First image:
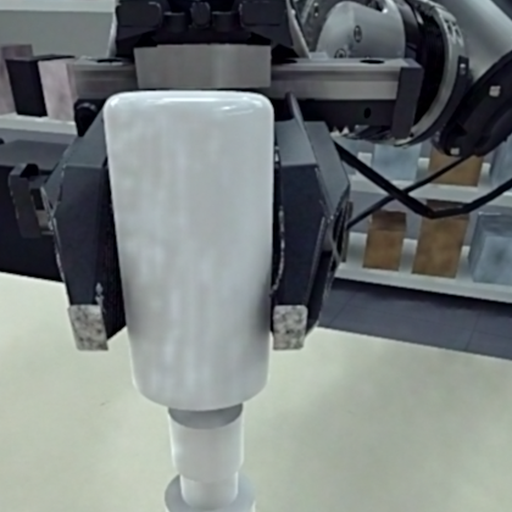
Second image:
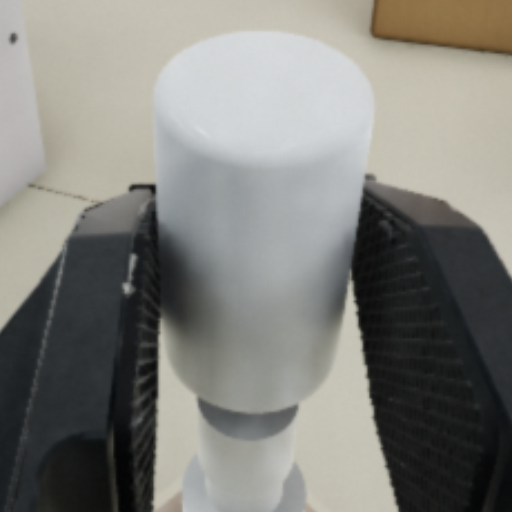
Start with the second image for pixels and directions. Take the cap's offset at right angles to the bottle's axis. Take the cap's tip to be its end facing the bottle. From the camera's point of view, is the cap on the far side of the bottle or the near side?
The far side

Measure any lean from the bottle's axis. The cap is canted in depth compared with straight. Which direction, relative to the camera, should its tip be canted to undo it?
Toward the camera

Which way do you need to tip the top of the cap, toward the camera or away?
away

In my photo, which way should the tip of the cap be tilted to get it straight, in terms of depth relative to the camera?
Toward the camera
